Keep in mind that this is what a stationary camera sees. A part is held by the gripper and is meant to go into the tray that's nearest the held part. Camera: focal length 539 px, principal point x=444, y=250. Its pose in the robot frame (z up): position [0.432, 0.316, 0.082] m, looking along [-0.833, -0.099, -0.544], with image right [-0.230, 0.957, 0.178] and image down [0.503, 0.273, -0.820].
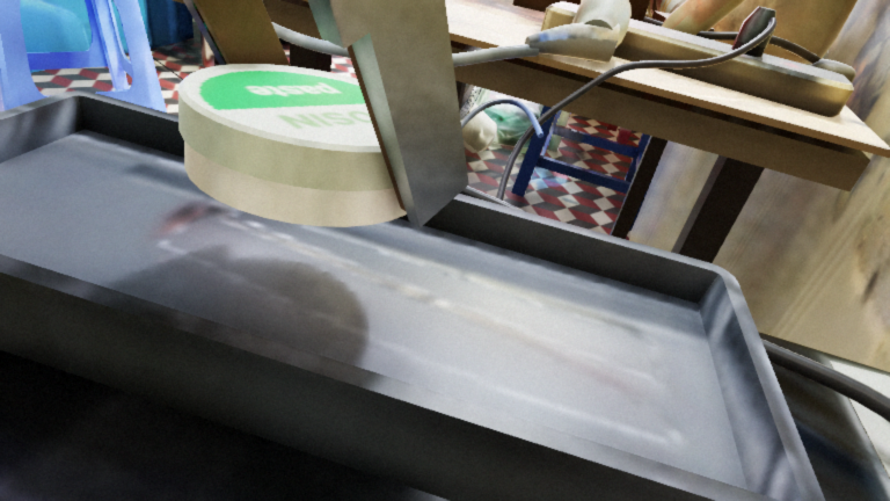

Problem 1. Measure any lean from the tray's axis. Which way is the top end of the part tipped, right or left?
It's tipped right.

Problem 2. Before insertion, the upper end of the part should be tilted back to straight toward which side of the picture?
Left

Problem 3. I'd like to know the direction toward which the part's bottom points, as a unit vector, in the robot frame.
[0.08, -0.02, -1.00]

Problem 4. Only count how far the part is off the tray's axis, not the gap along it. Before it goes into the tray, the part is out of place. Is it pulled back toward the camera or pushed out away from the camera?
Pulled back

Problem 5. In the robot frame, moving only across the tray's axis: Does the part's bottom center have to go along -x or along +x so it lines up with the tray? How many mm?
-x, 6.1 mm

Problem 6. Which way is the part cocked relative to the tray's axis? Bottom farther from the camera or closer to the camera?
Closer

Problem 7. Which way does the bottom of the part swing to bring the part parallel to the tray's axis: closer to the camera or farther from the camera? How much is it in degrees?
Farther, 4°

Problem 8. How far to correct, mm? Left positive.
-5.8 mm

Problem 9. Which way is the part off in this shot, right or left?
It's off to the left.

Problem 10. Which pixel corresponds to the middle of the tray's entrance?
x=329, y=238

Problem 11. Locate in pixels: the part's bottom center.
x=311, y=170

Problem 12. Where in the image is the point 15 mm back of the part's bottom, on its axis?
x=317, y=113

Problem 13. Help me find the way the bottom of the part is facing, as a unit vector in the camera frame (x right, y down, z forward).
[-0.21, 0.85, 0.48]

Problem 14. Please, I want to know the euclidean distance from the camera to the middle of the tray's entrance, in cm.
15.8 cm

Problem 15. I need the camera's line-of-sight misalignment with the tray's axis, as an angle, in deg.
57°

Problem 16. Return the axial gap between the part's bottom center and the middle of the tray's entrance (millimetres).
23.1 mm

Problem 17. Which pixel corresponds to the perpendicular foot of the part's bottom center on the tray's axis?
x=334, y=165

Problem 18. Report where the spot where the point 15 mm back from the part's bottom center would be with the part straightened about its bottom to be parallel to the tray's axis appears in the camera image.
x=314, y=114

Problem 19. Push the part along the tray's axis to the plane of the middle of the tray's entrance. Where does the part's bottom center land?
x=308, y=245
